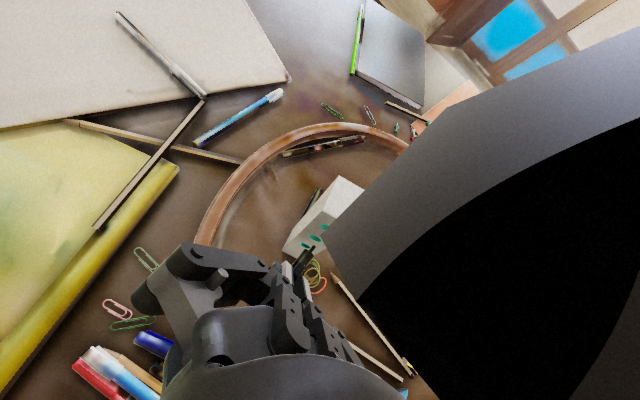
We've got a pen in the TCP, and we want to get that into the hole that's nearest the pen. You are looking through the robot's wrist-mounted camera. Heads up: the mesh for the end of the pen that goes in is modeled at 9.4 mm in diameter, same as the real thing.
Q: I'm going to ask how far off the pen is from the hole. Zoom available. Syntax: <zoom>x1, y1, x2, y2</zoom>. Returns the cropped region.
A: <zoom>270, 210, 370, 310</zoom>
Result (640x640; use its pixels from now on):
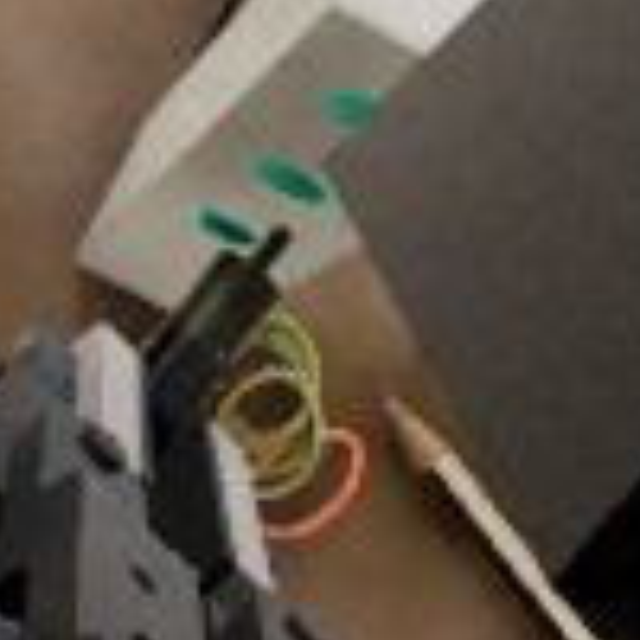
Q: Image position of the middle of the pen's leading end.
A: [287, 228]
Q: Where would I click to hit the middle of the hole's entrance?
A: [288, 181]
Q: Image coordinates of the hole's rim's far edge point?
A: [283, 193]
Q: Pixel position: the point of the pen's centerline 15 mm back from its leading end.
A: [211, 324]
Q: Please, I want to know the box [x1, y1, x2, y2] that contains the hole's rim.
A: [251, 160, 325, 202]
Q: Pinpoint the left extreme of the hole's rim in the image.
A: [251, 164]
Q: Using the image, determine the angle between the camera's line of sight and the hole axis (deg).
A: 71
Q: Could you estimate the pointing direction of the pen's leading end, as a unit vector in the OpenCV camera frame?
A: [0.59, -0.69, 0.42]
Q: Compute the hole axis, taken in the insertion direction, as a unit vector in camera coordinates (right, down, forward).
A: [0.39, -0.80, 0.45]
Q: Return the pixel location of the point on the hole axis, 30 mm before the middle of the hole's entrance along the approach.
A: [185, 405]
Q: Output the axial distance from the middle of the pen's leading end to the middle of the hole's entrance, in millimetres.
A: 6.0
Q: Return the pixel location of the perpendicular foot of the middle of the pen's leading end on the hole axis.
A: [268, 223]
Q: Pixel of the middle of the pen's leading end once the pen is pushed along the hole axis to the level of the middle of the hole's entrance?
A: [307, 185]
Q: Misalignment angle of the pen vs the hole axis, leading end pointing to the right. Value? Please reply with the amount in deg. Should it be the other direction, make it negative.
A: 13
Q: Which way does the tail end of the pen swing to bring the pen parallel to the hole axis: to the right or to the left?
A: Right
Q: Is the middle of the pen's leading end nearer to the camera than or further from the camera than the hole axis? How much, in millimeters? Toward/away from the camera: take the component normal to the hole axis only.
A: Hard to tell from this view: somewhere between 7.0 mm nearer and 4.0 mm further. I'd look again from closer, or from another side.
